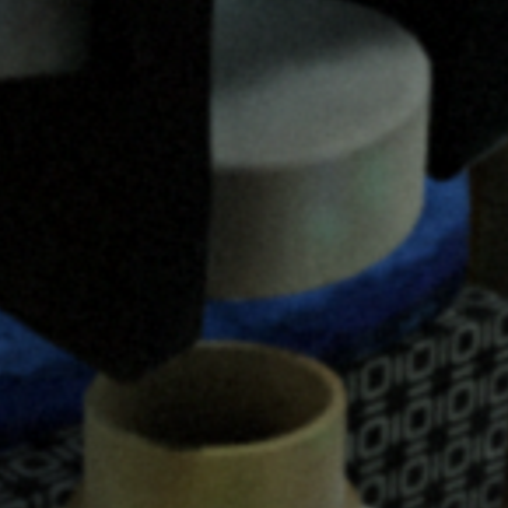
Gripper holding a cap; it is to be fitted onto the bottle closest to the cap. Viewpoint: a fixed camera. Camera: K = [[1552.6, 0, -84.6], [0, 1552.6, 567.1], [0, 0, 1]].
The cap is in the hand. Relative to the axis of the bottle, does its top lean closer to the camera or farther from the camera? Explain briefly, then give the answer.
If it were straight, the cap would be seen about 71° from end-on
It's seen about 58° from end-on
Its top leans 71 - 58 = 13° closer to the camera, so its leading end points farther from the camera
Answer: Closer
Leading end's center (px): (239, 200)
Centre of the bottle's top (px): (212, 392)
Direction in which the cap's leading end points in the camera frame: [0.13, 0.71, 0.70]
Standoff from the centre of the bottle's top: 15.9 mm
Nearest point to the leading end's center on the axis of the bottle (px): (213, 205)
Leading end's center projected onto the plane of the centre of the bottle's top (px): (236, 386)
